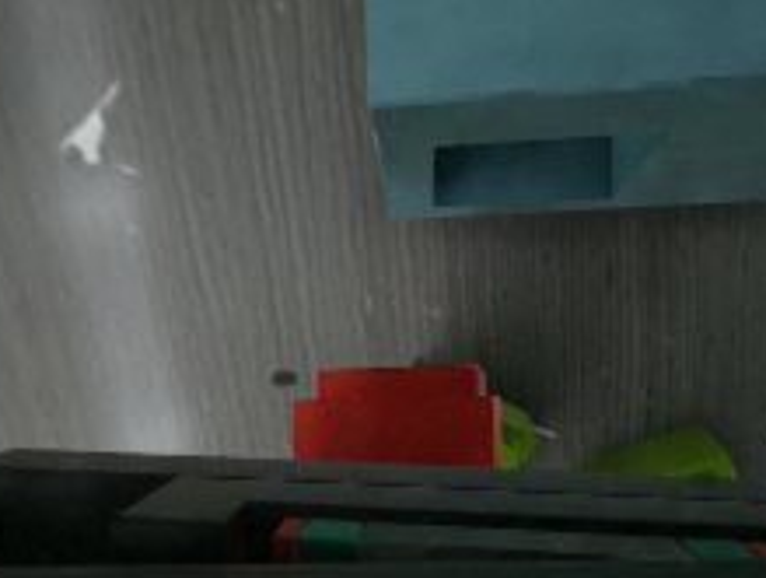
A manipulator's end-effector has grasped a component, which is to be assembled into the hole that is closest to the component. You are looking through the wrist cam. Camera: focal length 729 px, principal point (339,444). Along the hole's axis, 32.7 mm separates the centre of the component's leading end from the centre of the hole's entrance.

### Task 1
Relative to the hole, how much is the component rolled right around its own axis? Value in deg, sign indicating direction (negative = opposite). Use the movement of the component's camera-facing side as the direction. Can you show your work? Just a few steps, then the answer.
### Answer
Across its leading end, its midline runs from (331,373) to (481,366)
Matched to the hole, that would run from (329,372) to (481,367)
So it's rolled about 8° left
Answer: -8
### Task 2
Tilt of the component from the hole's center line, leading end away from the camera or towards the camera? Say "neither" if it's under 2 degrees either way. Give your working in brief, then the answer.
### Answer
If it were straight, the component would be seen about 87° from end-on
It's seen about 87° from end-on
Its tail end leans 87 - 87 = 0°
Answer: neither
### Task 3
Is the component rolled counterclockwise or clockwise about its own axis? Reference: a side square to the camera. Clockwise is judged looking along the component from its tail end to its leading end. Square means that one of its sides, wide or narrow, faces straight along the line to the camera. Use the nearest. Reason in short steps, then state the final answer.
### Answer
Across its leading end, its midline runs from (331,373) to (481,366)
Square to the camera, that would run from (329,372) to (481,367)
So it's rolled about 9° counterclockwise
Answer: counterclockwise
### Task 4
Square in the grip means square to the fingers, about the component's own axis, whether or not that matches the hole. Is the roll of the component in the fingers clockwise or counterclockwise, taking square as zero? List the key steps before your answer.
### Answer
Across its leading end, its midline runs from (331,373) to (481,366)
Square in the fingers, that would run from (329,372) to (481,367)
So it's rolled about 9° counterclockwise
Answer: counterclockwise
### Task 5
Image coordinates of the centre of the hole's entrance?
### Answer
(533,175)
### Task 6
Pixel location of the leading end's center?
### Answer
(404,370)
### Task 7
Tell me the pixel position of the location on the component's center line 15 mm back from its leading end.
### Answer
(406,455)
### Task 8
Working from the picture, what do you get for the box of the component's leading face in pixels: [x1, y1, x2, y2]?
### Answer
[310, 362, 485, 376]
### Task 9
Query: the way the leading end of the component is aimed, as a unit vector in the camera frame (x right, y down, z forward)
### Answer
[-0.03, -1.00, -0.05]
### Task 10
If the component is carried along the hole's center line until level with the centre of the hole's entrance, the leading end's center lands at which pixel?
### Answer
(401,181)
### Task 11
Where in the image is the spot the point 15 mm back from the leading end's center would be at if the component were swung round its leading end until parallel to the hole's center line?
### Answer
(406,455)
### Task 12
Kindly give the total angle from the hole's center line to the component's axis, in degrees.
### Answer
1 degree
